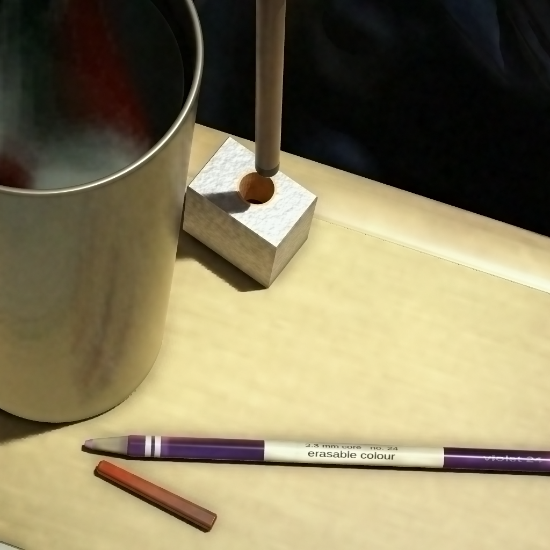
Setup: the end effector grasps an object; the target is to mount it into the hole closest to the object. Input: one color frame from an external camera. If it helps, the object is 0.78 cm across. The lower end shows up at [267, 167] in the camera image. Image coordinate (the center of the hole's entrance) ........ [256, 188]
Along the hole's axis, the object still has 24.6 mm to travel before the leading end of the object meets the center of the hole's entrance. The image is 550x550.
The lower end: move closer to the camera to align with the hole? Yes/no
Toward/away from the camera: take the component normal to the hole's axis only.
no

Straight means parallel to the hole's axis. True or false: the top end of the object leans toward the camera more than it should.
True

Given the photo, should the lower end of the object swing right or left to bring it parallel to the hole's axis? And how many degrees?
4° left

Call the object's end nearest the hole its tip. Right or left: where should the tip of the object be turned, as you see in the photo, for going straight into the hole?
left

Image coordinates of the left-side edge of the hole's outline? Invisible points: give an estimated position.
[239, 185]

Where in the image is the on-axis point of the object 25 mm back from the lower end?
[268, 133]

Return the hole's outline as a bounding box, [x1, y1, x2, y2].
[239, 172, 274, 204]

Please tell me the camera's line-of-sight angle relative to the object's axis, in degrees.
25

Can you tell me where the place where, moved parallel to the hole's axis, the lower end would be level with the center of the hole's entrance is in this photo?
[261, 199]
